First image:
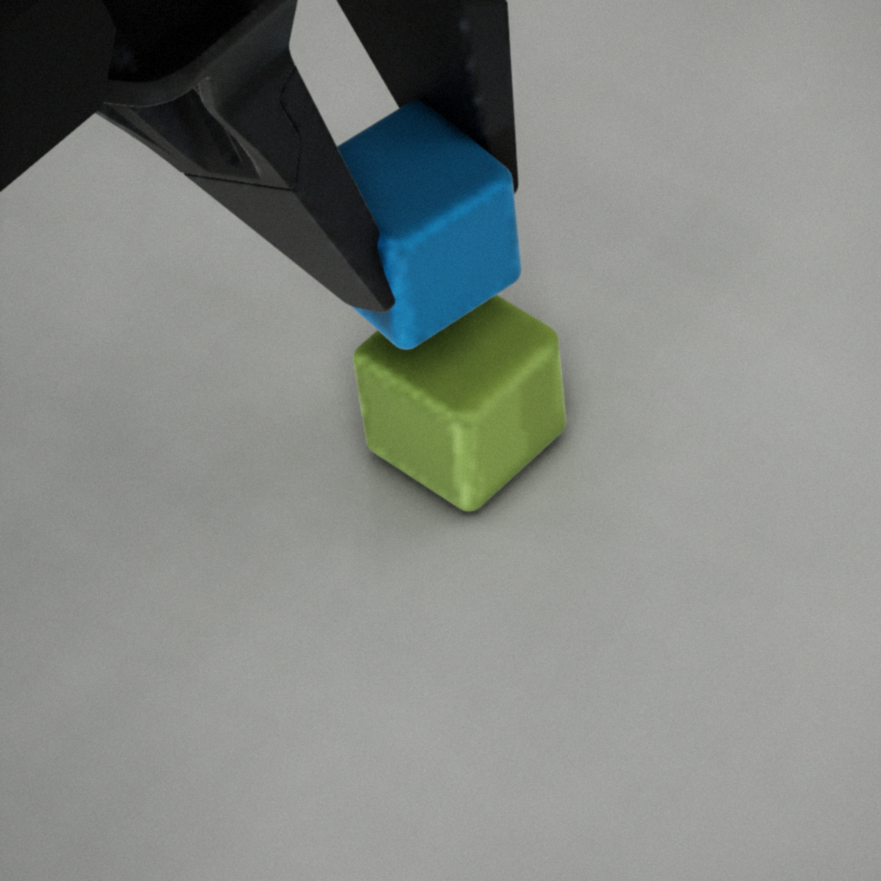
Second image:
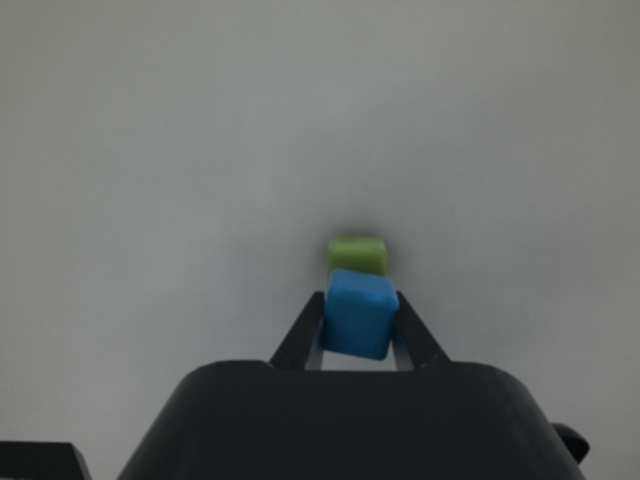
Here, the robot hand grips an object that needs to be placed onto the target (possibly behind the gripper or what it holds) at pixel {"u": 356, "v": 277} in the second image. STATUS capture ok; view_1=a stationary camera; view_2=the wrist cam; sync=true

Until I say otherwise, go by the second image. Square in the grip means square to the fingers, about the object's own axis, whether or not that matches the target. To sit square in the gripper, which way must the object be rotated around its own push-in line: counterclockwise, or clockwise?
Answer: It must be rotated counterclockwise, by 12 degrees.

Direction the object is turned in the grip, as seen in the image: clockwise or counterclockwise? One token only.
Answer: clockwise

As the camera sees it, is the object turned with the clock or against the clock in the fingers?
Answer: with

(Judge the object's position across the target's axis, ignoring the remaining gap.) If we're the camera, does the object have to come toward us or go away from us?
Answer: toward us

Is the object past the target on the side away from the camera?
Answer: Yes

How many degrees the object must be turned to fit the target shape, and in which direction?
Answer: 9° counterclockwise

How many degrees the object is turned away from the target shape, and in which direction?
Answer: 9° clockwise

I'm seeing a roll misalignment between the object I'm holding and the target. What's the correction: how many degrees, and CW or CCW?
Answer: 9° CCW
